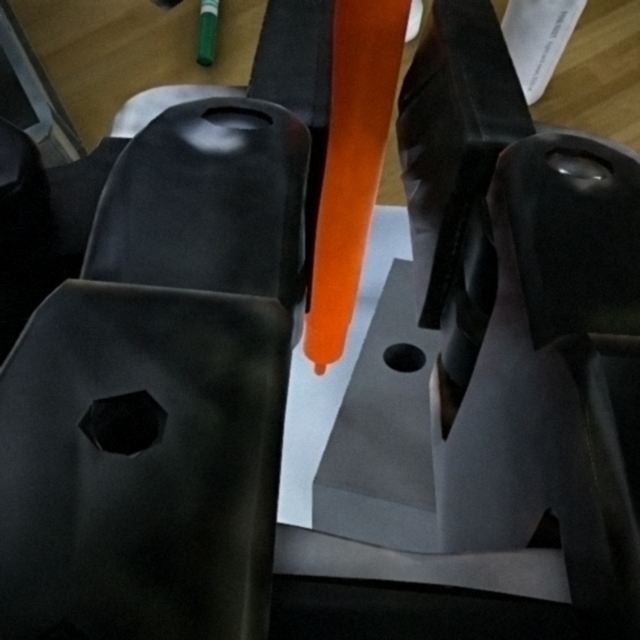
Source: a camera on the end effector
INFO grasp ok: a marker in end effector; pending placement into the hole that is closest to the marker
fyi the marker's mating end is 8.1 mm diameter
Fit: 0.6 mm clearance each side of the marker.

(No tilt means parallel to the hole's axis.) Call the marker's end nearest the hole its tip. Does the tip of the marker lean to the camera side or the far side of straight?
It leans to the far side, by 13.1°.
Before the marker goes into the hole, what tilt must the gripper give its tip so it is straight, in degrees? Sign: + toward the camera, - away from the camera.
+13.1°
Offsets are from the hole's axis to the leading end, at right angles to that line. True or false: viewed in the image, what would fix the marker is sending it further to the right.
True
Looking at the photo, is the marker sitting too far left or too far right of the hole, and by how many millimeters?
Too far left, 17.7 mm
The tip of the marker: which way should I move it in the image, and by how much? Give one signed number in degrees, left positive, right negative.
-5.0°
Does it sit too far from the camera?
No.
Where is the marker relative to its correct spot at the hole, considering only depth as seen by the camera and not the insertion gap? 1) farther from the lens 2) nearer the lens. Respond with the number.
2
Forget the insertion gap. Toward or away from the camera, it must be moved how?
Away from the camera
